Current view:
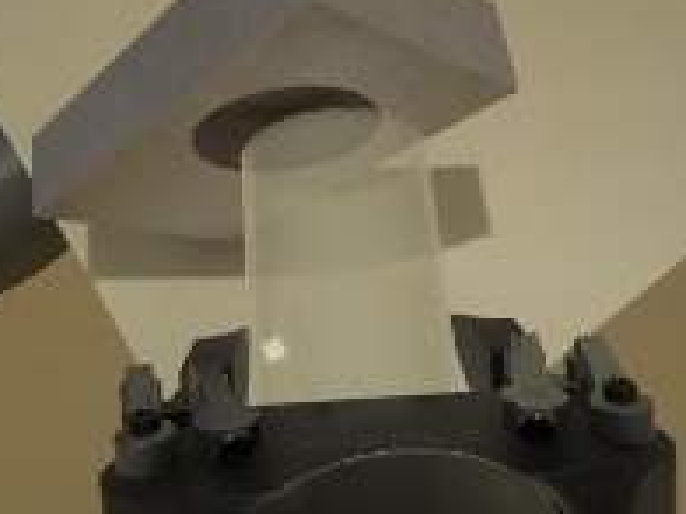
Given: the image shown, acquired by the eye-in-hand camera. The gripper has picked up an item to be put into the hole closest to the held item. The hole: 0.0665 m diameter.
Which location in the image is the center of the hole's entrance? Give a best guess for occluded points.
(287, 134)
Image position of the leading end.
(333, 155)
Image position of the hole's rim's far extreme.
(295, 169)
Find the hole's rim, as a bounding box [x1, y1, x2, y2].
[191, 86, 380, 172]
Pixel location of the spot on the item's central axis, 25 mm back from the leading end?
(339, 223)
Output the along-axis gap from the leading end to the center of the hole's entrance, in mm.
12.2
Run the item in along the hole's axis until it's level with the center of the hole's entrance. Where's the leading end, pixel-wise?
(327, 123)
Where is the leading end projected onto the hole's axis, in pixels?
(291, 165)
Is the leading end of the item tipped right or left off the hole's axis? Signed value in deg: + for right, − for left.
4
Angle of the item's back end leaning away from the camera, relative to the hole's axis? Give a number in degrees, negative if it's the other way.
-4
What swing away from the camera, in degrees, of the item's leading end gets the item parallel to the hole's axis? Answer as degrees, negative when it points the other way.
-4
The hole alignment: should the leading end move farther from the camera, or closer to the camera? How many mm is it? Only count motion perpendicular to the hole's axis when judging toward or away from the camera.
Can't tell exactly from this view: somewhere between 2.0 mm closer and 11.0 mm farther. I'd look again from closer, or from another side.
